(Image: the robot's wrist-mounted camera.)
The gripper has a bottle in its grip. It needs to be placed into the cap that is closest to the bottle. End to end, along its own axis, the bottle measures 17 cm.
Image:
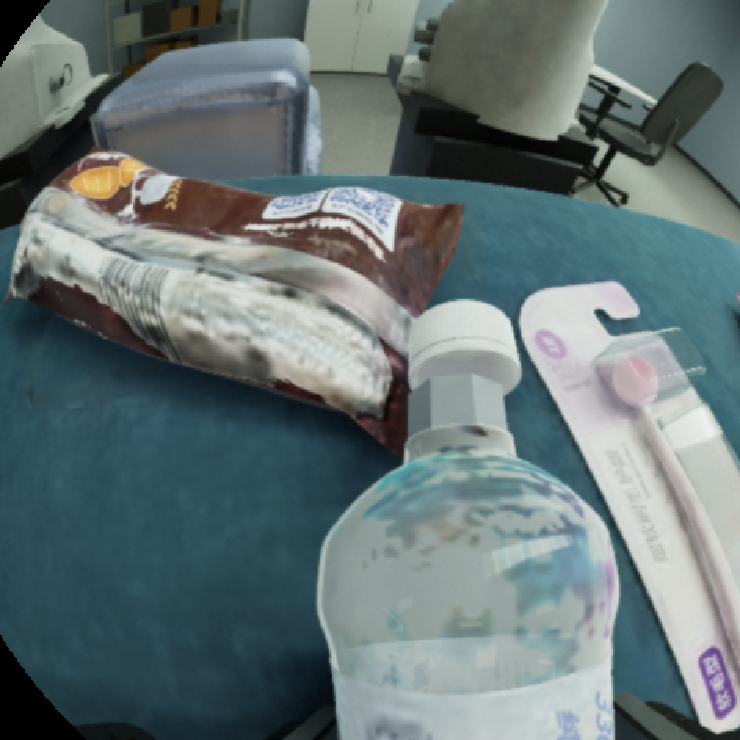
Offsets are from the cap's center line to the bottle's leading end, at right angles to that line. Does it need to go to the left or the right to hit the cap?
right
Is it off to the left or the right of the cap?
left
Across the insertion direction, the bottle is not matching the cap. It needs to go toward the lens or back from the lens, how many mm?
Back from the lens, 1.7 mm.
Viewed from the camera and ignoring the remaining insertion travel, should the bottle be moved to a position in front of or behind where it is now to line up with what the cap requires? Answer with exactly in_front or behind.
behind
